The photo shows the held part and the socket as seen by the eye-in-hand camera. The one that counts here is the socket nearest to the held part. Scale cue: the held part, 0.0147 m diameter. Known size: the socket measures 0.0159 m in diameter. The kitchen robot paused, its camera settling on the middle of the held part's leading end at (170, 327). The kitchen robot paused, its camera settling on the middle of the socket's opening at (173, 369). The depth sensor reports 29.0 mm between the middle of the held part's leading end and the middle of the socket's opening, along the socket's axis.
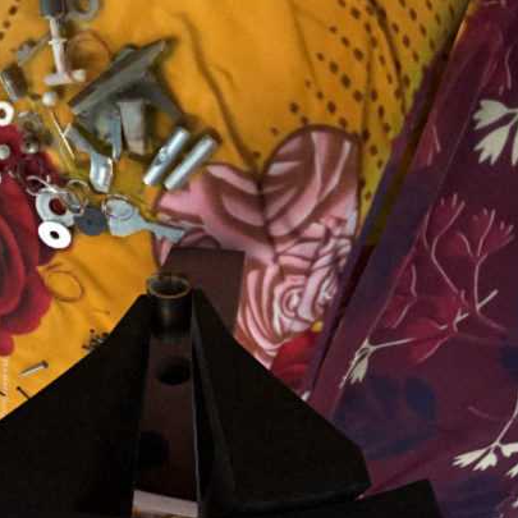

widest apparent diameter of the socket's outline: 40 px
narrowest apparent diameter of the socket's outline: 29 px
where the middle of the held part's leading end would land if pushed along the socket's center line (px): (174, 378)

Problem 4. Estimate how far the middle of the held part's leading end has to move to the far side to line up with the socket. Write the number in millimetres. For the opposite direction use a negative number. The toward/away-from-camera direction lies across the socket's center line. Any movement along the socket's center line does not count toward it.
4.8

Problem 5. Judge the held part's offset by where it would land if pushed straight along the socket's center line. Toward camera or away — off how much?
4.8 mm toward the camera.

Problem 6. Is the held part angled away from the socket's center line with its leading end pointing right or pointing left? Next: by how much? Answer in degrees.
left, 1°
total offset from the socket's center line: 4.8 mm
